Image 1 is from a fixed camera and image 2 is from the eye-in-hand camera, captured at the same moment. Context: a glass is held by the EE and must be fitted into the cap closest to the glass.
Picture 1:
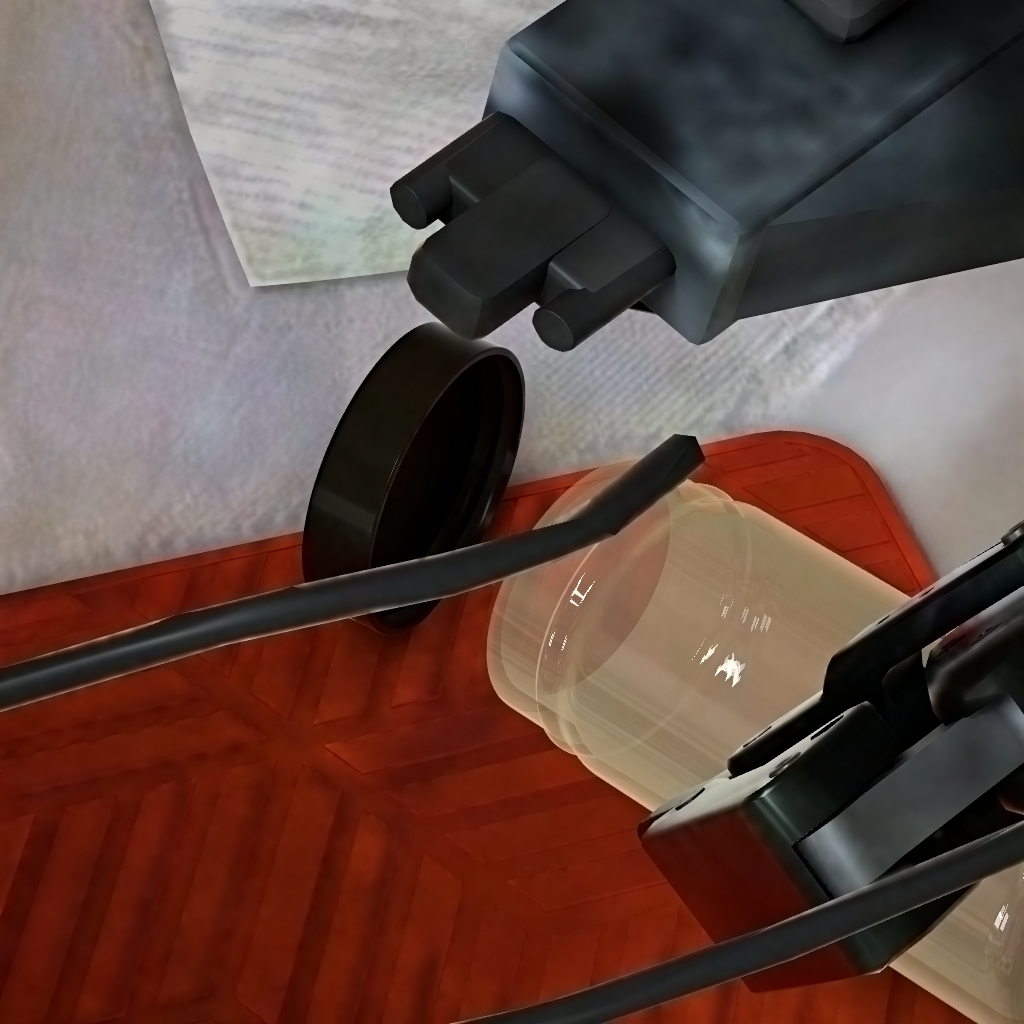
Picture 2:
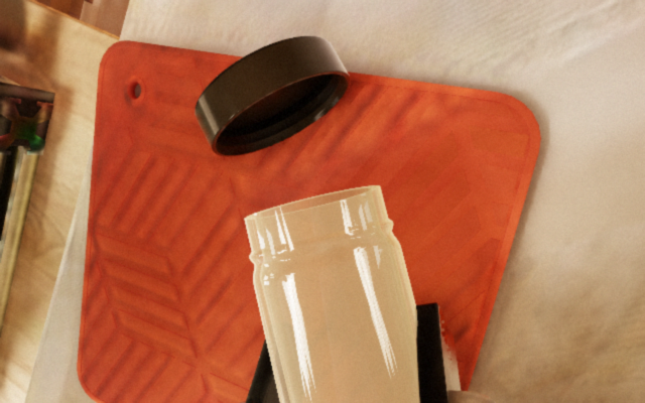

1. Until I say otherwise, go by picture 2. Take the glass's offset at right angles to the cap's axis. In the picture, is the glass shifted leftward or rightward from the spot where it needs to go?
It's shifted leftward.
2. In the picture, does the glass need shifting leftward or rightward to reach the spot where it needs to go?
It needs shifting rightward.
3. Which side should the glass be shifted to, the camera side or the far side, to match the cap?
The camera side, 2.8 mm.
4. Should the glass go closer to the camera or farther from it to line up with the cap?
Closer
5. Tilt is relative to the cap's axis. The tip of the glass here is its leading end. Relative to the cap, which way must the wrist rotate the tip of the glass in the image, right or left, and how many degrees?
Left, 15 degrees
